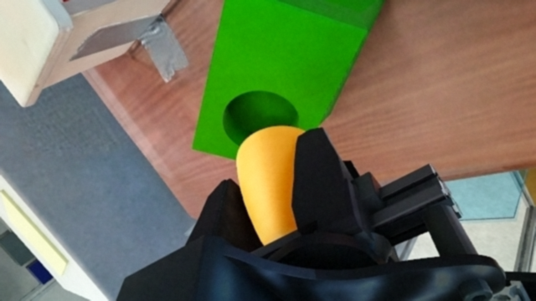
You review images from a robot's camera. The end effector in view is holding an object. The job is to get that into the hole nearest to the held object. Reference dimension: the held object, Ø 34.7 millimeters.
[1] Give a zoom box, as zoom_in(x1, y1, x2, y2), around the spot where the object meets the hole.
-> zoom_in(140, 0, 420, 280)
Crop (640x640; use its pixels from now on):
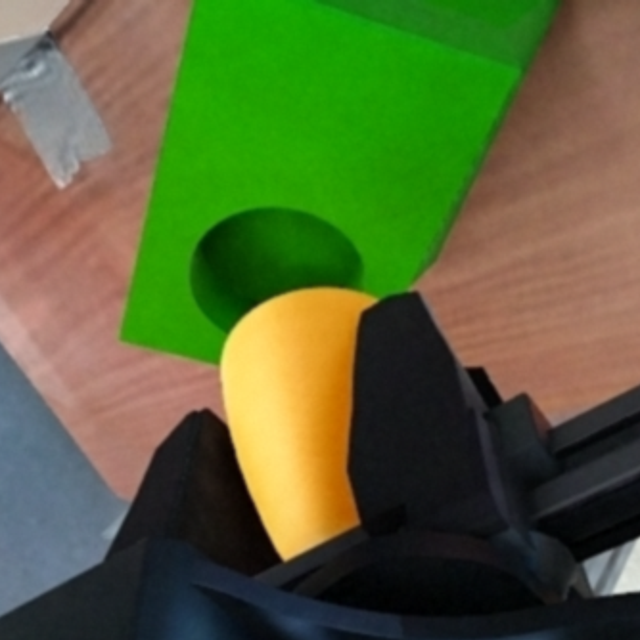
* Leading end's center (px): [319, 361]
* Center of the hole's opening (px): [277, 282]
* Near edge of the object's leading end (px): [326, 283]
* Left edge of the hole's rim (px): [188, 276]
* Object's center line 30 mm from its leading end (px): [335, 497]
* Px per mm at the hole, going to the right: 4.9
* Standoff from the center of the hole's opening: 28 mm
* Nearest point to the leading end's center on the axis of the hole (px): [268, 374]
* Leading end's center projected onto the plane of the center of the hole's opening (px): [322, 268]

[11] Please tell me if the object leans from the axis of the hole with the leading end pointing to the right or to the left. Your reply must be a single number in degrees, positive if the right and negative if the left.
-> -6

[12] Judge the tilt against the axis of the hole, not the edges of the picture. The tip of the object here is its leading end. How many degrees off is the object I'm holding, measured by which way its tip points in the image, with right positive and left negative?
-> -6°

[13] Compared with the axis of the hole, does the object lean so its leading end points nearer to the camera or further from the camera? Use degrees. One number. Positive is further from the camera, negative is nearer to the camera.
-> 0

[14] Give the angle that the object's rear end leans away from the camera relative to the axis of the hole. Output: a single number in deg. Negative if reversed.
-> 0

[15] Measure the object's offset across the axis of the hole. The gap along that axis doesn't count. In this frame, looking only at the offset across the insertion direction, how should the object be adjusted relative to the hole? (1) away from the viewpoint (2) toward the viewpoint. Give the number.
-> 1

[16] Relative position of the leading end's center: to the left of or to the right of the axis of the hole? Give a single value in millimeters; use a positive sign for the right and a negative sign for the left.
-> 9

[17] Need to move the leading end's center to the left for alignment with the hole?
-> Yes
